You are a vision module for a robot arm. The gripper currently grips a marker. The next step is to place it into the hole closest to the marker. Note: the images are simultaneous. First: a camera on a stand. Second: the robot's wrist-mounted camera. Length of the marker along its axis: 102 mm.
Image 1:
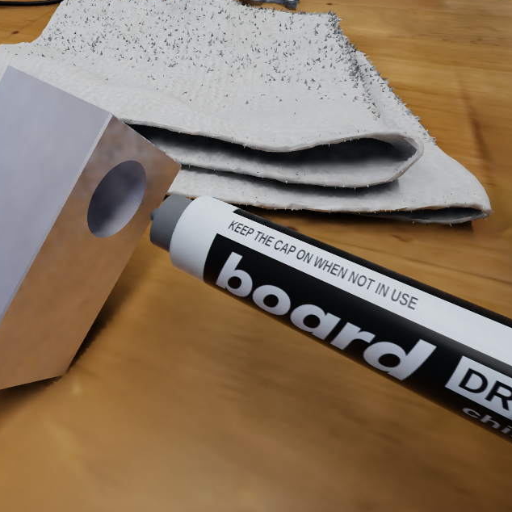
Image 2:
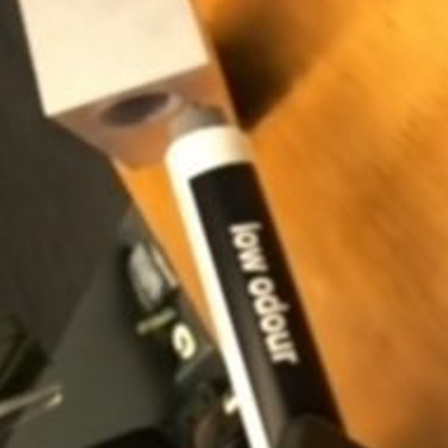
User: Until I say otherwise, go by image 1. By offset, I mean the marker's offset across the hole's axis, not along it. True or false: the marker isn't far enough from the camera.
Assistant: False
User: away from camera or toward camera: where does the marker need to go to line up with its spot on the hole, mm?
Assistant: toward camera, 11.9 mm
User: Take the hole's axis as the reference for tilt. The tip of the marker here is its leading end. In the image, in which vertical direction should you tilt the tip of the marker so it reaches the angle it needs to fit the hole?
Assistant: Up
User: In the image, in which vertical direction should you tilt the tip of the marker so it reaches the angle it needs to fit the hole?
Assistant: Up
